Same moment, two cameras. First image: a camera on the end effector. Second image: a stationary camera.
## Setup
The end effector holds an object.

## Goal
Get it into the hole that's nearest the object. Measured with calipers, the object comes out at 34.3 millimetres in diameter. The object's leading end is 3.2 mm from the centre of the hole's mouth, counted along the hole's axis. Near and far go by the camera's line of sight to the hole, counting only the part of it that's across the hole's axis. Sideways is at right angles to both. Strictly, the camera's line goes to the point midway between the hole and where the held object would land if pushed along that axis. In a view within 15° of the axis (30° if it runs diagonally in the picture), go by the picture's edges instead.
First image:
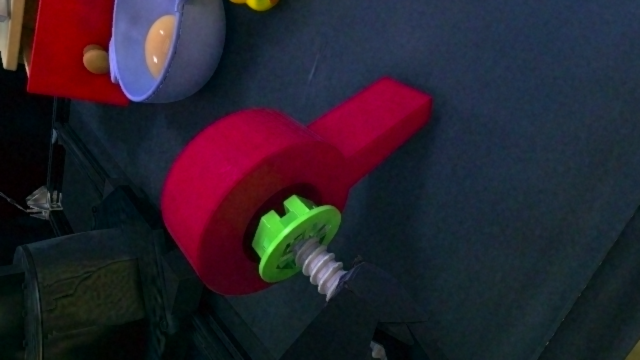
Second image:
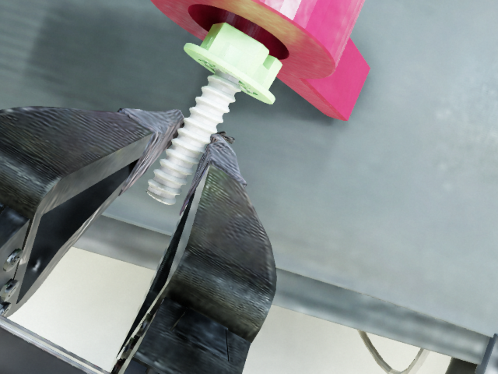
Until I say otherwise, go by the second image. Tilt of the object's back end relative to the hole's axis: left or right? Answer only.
Left
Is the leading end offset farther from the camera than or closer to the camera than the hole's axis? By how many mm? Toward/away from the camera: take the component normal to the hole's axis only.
Closer, 6.4 mm
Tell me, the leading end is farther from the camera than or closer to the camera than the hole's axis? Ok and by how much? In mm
Closer, 6.4 mm
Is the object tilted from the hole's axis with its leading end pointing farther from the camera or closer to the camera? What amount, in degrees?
Closer, 4 deg
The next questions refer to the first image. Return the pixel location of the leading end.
[282, 221]
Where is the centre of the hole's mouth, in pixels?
[285, 224]
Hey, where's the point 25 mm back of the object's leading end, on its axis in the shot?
[327, 273]
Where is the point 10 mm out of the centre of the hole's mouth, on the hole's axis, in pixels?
[301, 240]
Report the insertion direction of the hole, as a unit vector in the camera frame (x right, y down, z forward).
[-0.65, -0.51, 0.56]
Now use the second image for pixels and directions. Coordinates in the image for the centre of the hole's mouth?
[238, 34]
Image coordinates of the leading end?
[248, 43]
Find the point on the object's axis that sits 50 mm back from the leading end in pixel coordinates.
[172, 173]
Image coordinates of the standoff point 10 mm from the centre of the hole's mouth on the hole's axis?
[227, 61]
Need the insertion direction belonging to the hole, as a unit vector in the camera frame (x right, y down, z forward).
[0.39, -0.92, -0.04]
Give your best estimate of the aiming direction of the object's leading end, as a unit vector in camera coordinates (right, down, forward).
[0.52, -0.85, -0.09]
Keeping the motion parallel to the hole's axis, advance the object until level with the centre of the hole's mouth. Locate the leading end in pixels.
[251, 34]
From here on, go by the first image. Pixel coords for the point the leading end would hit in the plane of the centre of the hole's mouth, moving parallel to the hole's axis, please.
[277, 216]
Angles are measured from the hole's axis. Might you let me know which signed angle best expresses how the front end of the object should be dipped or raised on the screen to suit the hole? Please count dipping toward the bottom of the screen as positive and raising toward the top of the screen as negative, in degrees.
+4°
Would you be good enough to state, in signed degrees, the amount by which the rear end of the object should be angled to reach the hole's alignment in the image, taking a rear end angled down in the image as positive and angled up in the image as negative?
-4°
